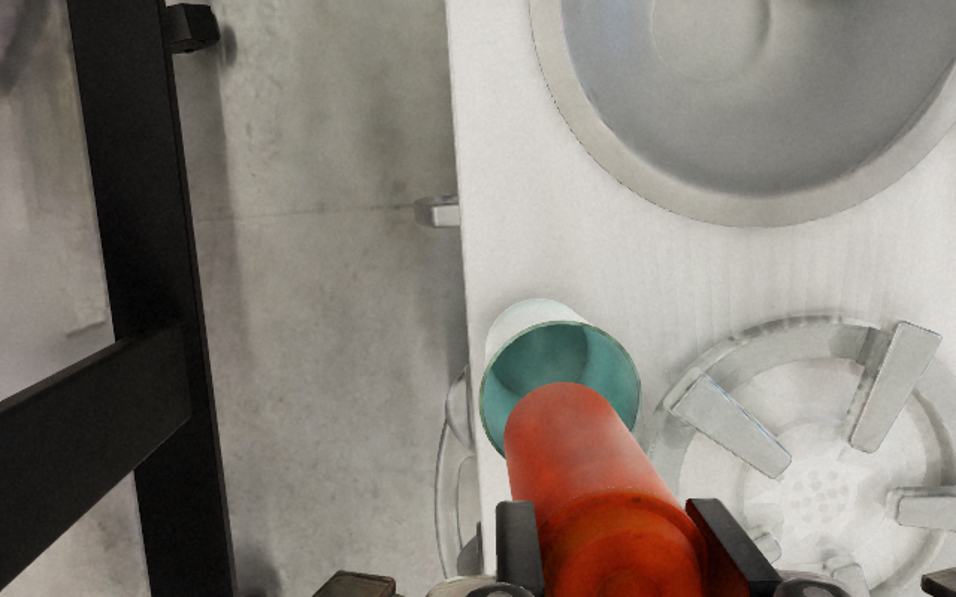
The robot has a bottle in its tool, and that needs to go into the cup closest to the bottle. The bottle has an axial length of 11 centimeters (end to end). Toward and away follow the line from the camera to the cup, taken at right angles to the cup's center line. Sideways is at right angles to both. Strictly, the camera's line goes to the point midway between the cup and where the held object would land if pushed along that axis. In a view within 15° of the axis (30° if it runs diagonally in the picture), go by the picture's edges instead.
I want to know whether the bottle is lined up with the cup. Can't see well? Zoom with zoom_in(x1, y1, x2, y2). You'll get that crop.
zoom_in(390, 197, 790, 597)
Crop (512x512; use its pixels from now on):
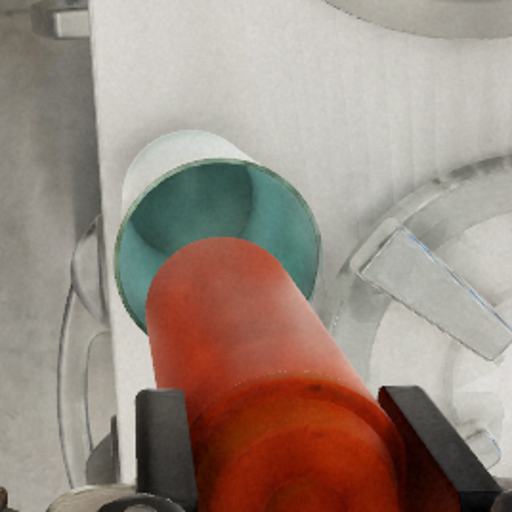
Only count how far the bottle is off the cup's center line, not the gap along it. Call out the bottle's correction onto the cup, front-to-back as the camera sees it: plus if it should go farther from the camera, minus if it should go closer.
-10 mm
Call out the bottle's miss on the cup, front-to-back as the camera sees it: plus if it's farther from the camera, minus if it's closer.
+10 mm
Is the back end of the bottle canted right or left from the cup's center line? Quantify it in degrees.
0°
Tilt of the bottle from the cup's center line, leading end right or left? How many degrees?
0°
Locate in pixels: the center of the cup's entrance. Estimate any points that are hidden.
(218, 261)
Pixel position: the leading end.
(220, 309)
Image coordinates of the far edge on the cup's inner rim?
(254, 349)
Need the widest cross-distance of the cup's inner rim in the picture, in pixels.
200 px
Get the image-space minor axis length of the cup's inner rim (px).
191 px
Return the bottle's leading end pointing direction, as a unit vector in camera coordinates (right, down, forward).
[-0.03, -0.15, 0.99]
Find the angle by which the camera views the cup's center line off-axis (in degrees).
18°
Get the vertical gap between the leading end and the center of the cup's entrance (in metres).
0.001 m
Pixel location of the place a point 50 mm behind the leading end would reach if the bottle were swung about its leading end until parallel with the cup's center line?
(255, 401)
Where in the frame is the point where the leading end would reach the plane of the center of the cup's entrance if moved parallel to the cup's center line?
(219, 307)
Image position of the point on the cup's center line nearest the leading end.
(219, 262)
